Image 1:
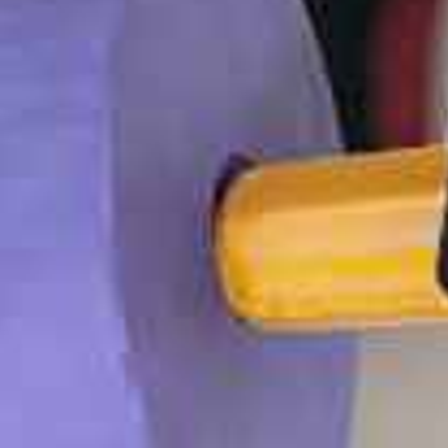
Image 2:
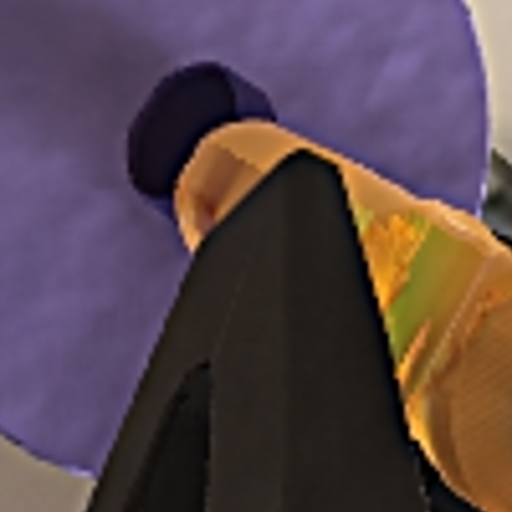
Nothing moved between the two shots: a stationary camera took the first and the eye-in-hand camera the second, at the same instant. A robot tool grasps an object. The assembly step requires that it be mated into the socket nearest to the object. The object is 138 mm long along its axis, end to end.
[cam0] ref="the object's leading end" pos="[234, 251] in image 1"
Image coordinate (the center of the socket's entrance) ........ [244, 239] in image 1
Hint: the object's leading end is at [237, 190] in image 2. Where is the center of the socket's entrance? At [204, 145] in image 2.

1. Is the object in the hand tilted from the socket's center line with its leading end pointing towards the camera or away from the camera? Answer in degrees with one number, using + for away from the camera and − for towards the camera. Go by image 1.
-1
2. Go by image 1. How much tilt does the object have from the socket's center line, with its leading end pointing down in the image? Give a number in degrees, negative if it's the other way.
-1
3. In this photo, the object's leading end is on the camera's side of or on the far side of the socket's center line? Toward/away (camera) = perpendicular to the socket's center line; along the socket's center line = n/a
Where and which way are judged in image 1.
camera's side
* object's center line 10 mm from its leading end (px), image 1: [357, 240]
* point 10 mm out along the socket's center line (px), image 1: [365, 227]
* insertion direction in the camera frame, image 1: [-0.92, 0.08, 0.39]
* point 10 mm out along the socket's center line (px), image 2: [243, 172]
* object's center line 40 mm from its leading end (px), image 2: [450, 334]
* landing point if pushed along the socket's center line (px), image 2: [234, 188]
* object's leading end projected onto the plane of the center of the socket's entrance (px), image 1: [224, 252]
